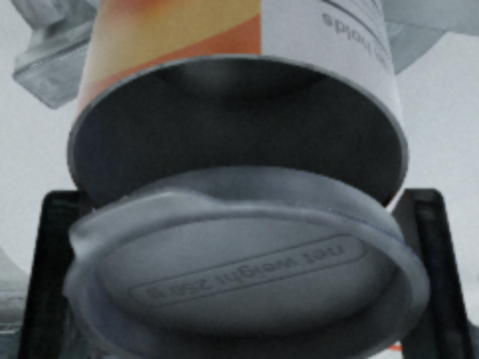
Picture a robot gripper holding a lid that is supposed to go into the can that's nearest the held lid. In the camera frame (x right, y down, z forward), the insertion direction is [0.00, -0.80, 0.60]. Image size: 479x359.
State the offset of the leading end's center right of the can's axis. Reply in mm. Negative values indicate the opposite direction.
1.7
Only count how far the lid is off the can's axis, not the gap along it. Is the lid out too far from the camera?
Yes
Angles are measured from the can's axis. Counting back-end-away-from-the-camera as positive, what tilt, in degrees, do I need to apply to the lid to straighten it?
4 degrees
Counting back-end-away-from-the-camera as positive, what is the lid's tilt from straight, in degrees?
-4 degrees
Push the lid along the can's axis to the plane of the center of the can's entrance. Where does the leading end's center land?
(246, 205)
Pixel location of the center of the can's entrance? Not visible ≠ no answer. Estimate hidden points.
(238, 175)
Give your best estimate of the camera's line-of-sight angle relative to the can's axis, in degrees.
55
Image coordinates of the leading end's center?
(246, 267)
